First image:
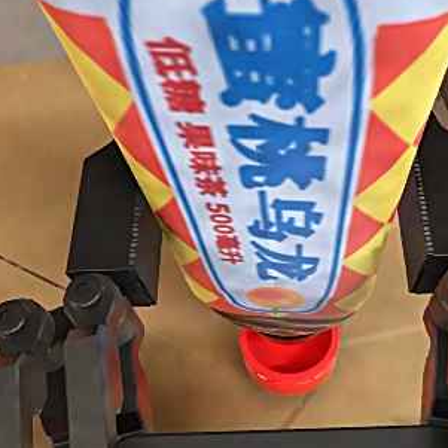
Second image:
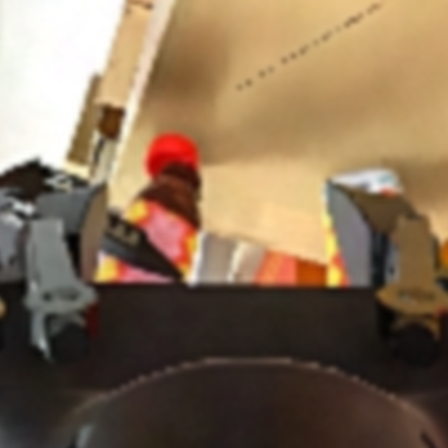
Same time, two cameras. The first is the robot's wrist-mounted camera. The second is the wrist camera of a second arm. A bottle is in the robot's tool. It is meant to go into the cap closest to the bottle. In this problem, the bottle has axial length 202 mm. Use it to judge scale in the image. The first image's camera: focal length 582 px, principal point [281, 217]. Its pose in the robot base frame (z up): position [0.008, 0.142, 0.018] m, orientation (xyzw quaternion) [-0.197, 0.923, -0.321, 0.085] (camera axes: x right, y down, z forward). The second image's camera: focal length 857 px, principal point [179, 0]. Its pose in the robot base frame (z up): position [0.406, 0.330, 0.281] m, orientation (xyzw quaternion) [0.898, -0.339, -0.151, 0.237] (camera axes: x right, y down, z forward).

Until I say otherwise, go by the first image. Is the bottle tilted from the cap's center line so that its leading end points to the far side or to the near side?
far side
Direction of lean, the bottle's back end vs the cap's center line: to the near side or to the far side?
near side
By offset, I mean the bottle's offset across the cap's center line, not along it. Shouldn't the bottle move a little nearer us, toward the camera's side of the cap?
Yes
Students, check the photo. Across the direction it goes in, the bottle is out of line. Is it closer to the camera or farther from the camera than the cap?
Farther
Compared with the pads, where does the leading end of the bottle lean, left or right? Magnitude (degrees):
right, 1°
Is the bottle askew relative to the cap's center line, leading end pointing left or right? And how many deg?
right, 1°
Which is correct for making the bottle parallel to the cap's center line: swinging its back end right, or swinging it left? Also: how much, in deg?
right, 1°
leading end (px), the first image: [288, 303]
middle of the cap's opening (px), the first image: [289, 333]
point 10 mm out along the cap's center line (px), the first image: [288, 320]
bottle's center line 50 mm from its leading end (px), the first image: [285, 249]
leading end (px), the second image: [180, 179]
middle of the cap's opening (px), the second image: [170, 167]
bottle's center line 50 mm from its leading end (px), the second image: [160, 224]
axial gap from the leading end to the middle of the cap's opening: 8.5 mm
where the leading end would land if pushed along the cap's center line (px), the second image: [181, 171]
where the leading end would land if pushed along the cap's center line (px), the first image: [289, 313]
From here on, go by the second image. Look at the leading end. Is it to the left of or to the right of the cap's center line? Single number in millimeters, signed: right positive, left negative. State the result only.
8.3
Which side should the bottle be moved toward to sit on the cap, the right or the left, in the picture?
left
